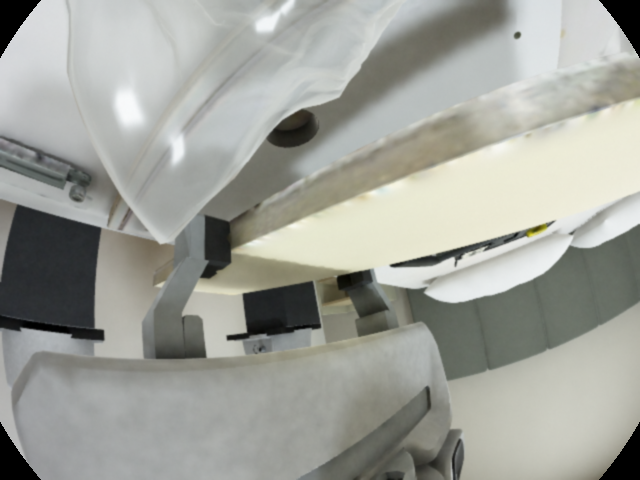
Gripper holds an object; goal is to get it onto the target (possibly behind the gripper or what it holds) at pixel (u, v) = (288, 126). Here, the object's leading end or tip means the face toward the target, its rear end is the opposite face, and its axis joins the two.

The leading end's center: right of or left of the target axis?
Right
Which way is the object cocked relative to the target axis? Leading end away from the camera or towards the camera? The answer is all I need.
Towards
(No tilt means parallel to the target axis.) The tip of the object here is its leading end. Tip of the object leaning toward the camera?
Yes
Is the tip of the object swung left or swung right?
It's swung right.
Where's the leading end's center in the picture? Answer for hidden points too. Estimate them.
(340, 227)
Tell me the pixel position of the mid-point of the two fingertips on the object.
(293, 242)
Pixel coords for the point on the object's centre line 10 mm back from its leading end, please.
(342, 250)
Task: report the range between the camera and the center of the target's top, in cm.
14.0 cm
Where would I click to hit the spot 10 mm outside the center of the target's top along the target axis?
(290, 139)
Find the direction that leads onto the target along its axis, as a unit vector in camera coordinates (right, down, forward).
[-0.18, -0.92, 0.35]
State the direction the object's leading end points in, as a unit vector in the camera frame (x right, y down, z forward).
[-0.06, -0.95, 0.30]
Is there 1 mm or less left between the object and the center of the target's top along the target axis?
No
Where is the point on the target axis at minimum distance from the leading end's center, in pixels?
(306, 234)
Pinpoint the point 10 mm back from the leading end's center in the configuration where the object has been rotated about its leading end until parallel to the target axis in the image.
(345, 250)
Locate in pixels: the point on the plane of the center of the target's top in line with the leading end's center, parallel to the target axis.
(314, 121)
